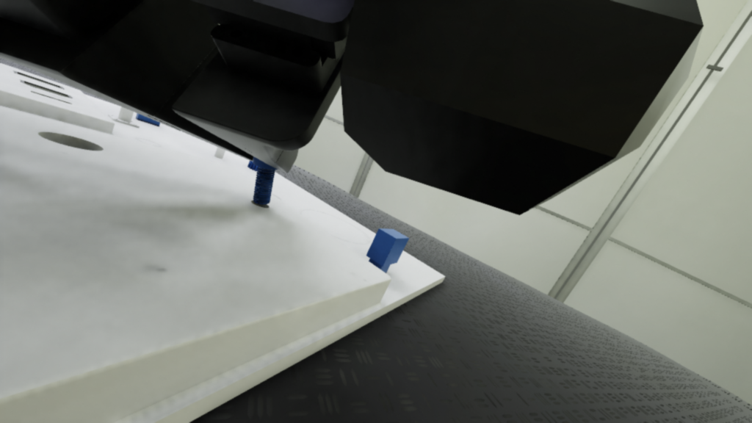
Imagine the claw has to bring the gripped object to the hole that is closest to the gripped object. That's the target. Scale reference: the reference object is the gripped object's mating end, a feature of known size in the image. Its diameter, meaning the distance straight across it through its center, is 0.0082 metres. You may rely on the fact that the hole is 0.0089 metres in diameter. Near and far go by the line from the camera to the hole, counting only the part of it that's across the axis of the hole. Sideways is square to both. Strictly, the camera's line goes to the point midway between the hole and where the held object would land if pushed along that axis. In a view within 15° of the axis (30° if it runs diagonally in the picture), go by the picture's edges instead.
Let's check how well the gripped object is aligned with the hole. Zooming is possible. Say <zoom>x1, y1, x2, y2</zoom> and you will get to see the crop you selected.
<zoom>210, 140, 310, 240</zoom>
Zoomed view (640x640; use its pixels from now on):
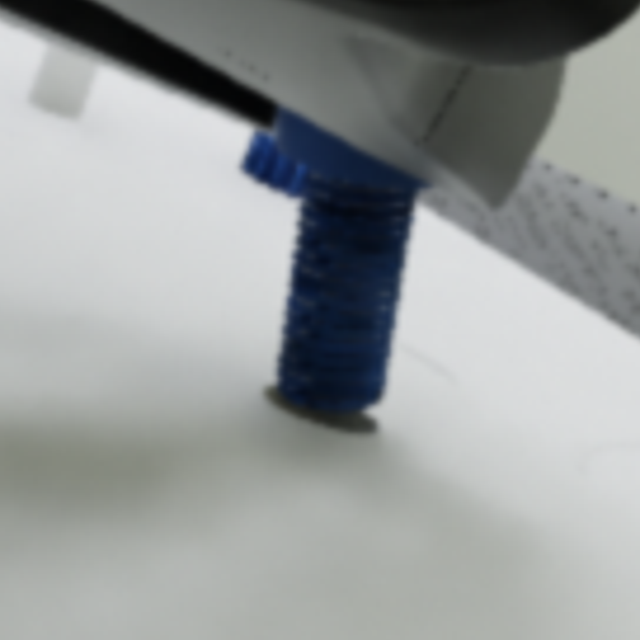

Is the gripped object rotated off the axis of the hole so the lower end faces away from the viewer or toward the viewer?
Away

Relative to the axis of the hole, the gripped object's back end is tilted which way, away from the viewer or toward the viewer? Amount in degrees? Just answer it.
Toward, 11.6 deg

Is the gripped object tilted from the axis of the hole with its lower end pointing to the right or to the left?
Right

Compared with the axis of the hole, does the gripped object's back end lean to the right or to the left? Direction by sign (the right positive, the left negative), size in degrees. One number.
-10.6

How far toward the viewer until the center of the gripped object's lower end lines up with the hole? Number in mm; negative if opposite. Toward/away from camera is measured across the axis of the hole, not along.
0.0

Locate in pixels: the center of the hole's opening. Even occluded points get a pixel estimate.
(323, 408)

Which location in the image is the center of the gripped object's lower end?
(330, 389)

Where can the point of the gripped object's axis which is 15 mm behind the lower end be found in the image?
(356, 218)

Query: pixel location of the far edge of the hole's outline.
(328, 394)

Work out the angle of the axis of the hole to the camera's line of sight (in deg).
74.3 deg

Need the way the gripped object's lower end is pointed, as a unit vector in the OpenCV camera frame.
[-0.31, 0.87, 0.38]

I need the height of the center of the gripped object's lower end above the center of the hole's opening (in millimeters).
1.7 mm

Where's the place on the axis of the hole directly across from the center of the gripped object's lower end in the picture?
(330, 389)

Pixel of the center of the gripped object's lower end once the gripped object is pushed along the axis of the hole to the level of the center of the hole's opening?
(322, 407)

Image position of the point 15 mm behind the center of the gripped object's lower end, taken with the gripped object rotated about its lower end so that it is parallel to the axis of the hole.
(397, 220)

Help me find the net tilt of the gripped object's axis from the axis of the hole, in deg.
15.7 deg
